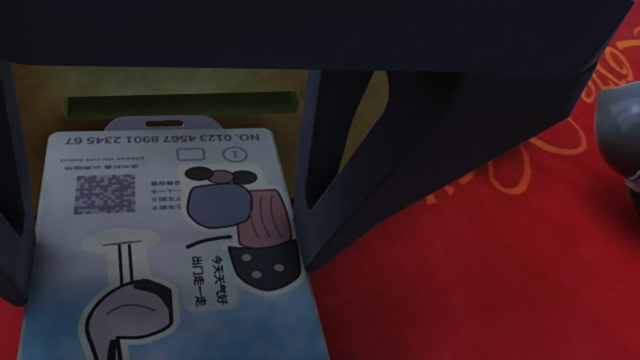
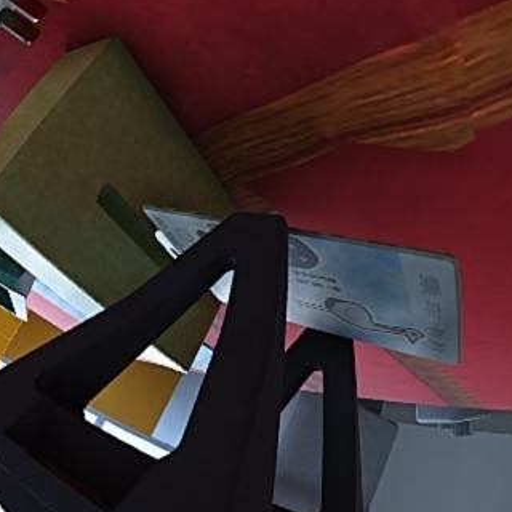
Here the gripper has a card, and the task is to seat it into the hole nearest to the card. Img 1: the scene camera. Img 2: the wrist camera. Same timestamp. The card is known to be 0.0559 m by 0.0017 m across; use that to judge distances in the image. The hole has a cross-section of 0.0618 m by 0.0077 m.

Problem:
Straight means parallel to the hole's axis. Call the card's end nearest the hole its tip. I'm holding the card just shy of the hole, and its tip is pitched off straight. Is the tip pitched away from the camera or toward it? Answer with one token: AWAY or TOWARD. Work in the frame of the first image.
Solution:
AWAY
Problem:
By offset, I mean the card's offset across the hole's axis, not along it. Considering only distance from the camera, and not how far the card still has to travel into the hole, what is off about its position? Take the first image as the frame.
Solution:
It is too far from the camera
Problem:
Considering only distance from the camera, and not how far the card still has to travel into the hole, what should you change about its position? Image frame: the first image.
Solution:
Move it closer to the camera
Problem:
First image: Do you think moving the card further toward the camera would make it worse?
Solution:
No
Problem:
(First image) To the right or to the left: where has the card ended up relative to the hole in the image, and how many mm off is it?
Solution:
To the left, 6.1 mm
